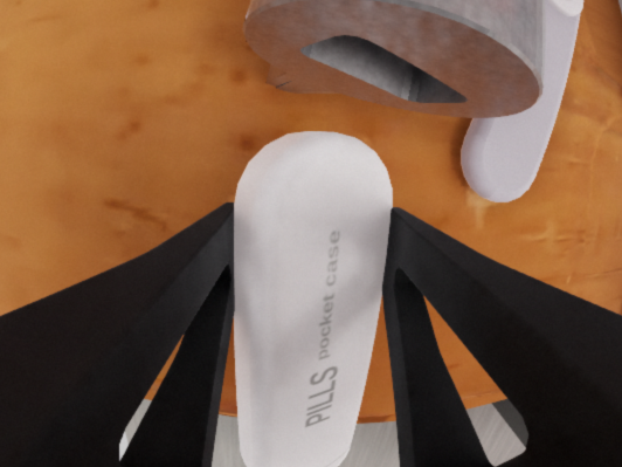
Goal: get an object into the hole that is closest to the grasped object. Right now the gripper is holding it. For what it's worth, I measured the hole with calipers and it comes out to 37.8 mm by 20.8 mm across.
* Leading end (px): (320, 131)
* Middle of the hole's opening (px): (389, 75)
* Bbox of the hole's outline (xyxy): [292, 31, 474, 103]
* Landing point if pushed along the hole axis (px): (336, 66)
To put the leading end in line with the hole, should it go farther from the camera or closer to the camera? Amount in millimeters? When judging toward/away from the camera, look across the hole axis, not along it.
Closer, 2.1 mm
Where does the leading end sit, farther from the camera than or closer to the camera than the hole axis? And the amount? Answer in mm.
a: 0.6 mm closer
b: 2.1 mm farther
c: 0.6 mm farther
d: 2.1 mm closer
b
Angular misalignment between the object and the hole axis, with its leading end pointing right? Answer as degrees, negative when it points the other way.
-10.3
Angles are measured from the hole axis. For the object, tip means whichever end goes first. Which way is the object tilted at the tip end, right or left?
Left
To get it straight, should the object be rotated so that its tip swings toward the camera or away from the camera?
Away from the camera
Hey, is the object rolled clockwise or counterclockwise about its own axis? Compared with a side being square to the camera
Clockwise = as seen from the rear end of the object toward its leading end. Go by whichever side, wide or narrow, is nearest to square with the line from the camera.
Clockwise
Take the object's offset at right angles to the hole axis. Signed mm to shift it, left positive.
-11.9 mm
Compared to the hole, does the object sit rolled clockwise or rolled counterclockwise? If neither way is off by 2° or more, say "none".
none
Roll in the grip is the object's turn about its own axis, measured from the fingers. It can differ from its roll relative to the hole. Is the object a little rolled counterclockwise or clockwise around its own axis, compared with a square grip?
Clockwise
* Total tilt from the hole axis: 11.5°
